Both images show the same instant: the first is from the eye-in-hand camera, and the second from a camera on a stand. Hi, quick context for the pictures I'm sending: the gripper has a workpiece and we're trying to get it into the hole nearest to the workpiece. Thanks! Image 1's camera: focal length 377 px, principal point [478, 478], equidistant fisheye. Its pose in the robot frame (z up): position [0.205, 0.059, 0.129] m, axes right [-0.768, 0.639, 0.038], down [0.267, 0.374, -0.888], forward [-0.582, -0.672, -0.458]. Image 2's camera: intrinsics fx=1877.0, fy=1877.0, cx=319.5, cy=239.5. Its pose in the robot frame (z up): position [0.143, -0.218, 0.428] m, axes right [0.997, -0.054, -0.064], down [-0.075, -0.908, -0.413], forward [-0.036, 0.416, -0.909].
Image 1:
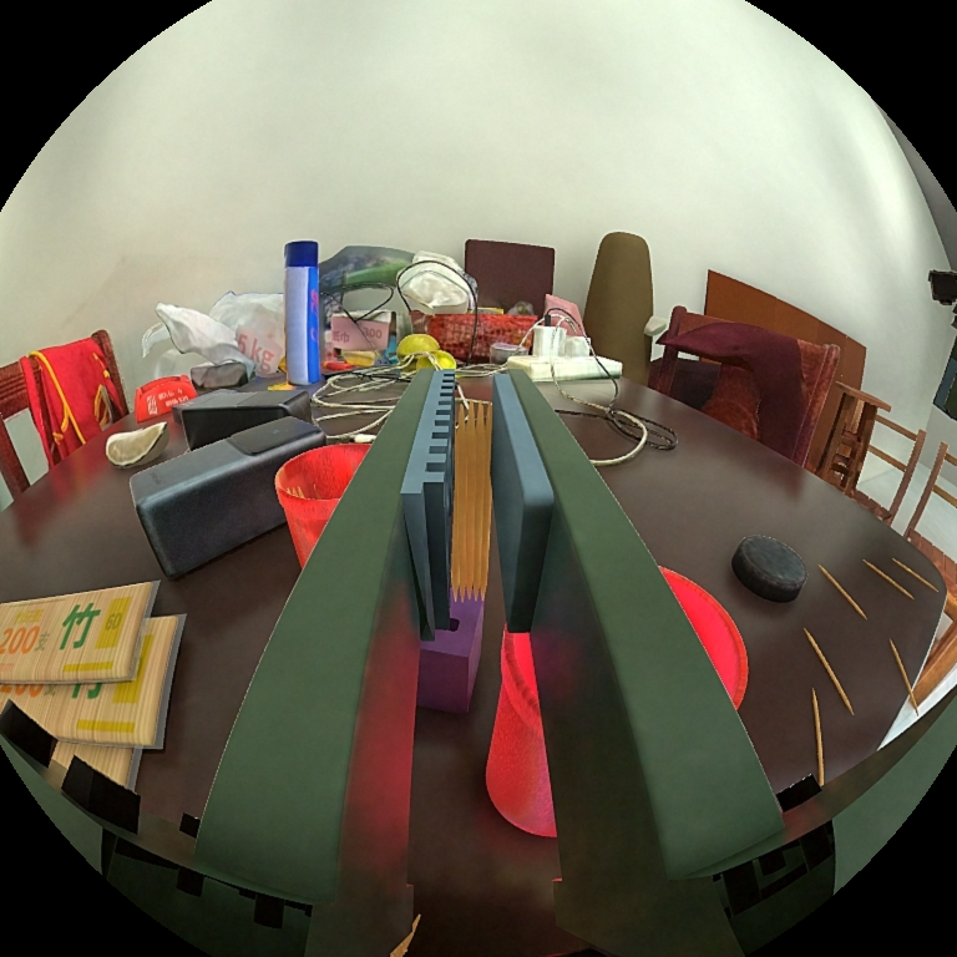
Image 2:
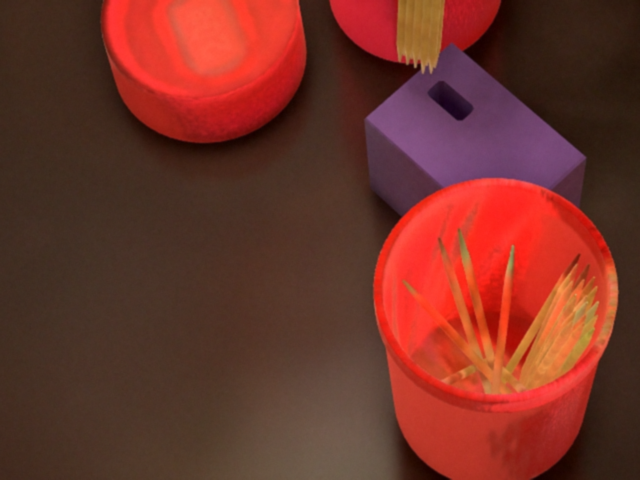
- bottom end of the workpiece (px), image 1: [469, 599]
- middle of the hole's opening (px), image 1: [440, 622]
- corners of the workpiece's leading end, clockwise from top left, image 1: [454, 597], [482, 595], [484, 601], [454, 604]
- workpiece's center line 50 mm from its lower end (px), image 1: [471, 448]
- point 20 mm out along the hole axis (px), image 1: [439, 576]
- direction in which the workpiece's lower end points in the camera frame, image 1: [-0.02, 0.86, 0.52]
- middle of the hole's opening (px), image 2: [450, 100]
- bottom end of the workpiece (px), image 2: [417, 66]
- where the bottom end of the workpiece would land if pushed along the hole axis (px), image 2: [417, 86]
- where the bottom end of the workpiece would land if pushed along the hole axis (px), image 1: [468, 620]
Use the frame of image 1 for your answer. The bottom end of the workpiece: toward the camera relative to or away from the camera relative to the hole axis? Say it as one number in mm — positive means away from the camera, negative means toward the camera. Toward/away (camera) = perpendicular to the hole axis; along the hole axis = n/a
+0.9
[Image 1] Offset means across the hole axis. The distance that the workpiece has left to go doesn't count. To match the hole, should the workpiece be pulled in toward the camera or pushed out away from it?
Pulled in
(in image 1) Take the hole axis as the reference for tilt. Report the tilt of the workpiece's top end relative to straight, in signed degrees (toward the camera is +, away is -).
+4°
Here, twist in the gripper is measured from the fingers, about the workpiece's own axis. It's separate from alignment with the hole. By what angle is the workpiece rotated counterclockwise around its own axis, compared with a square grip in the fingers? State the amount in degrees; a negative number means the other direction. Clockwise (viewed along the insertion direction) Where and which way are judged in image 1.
+6
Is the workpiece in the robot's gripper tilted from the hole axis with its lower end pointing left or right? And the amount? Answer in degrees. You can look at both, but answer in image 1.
right, 1 degree
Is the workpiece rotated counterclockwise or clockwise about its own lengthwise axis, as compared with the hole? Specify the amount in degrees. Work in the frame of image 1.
counterclockwise, 17 degrees
